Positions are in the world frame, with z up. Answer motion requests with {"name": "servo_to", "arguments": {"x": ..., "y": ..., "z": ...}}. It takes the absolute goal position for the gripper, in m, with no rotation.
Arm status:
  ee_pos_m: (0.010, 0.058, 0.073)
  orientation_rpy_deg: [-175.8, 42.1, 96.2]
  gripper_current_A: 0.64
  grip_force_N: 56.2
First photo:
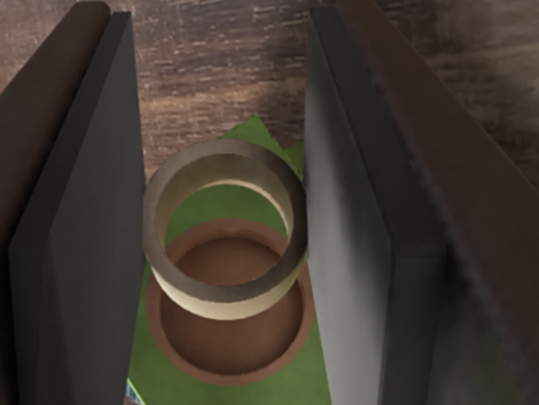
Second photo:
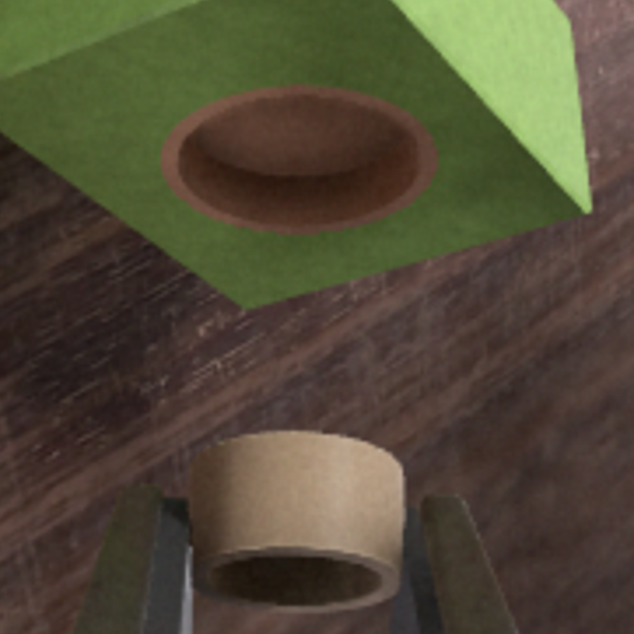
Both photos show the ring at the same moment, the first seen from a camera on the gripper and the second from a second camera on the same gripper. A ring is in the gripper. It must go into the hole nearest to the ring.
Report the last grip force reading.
56.2 N
